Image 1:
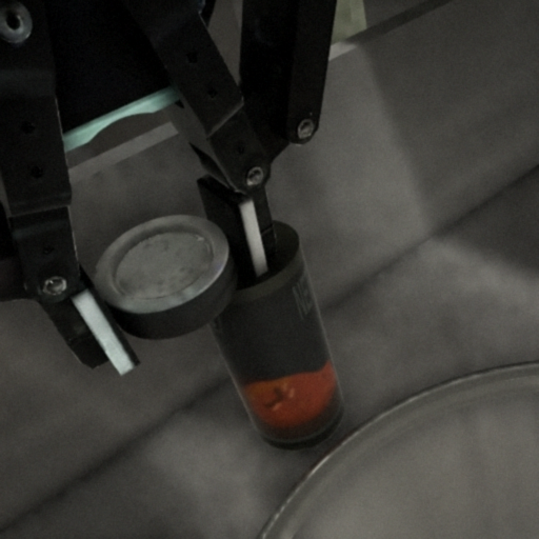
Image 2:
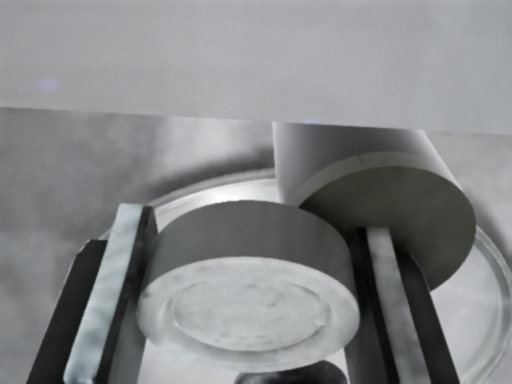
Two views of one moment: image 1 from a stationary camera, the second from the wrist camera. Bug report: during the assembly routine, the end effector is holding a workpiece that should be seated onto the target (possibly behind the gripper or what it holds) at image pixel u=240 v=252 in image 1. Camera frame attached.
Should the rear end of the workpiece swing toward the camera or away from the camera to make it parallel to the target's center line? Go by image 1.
away

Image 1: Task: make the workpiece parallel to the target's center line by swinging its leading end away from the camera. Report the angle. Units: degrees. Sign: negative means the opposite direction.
-9

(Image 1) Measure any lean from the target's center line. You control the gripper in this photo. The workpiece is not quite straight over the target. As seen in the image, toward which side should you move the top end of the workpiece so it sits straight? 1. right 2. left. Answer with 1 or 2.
2

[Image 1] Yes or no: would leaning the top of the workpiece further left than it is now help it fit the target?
yes

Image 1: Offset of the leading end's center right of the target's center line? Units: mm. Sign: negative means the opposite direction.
-24.3

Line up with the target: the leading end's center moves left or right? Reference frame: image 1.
right

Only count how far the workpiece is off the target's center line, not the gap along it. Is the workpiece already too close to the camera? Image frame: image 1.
Yes
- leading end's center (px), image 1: (173, 287)
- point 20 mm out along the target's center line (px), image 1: (223, 202)
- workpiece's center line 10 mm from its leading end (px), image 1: (164, 265)
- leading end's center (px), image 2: (250, 268)
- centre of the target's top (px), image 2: (376, 247)
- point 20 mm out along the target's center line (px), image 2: (404, 327)
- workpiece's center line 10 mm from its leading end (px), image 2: (249, 313)
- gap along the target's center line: 4.1 mm
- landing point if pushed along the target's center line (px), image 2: (250, 254)
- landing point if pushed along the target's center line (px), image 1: (178, 297)
